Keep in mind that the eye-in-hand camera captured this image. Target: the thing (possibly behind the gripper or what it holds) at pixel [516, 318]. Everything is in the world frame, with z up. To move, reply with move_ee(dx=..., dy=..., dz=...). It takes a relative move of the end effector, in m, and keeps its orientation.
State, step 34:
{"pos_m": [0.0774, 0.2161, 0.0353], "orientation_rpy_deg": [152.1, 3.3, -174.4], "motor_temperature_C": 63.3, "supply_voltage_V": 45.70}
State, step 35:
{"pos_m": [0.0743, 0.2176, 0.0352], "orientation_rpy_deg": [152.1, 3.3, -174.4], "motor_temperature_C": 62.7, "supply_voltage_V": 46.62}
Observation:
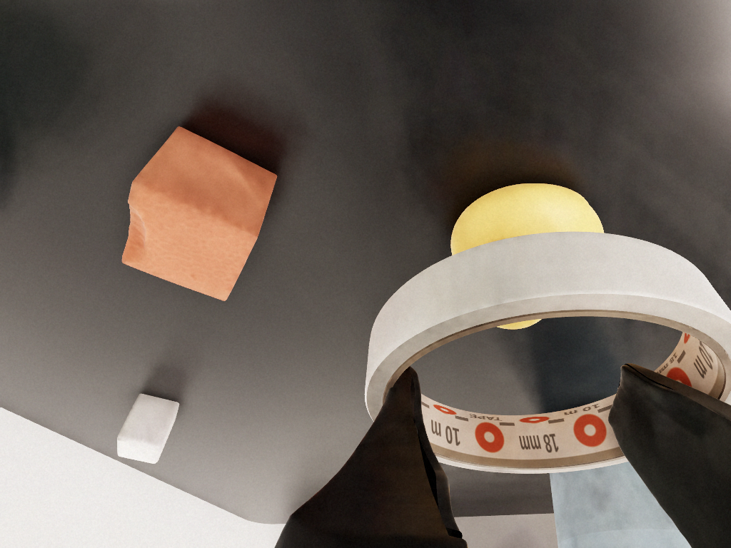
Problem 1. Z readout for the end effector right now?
0.0352
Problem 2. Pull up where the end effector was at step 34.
[0.0774, 0.2161, 0.0353]
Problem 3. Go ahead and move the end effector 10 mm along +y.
move_ee(dx=0.0000, dy=0.0100, dz=0.0000)
